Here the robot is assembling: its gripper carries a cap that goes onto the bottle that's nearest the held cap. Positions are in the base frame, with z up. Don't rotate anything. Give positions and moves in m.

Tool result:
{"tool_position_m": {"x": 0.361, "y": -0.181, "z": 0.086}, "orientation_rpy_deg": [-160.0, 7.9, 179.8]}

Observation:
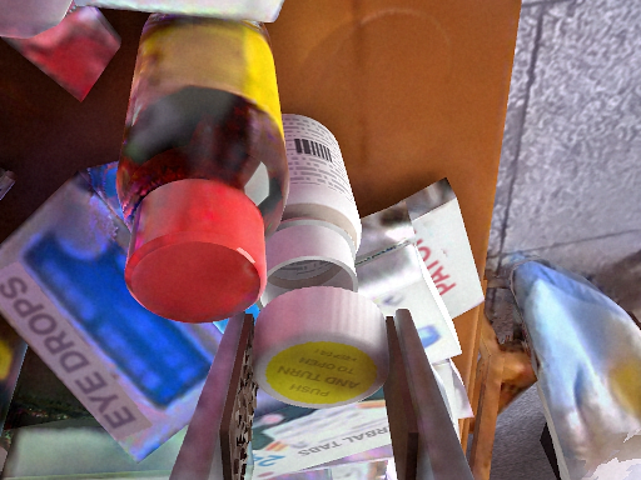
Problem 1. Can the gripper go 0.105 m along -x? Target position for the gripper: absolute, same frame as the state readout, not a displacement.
{"x": 0.256, "y": -0.181, "z": 0.086}

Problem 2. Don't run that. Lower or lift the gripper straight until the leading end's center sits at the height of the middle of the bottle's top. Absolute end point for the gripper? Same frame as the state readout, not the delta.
{"x": 0.361, "y": -0.181, "z": 0.074}
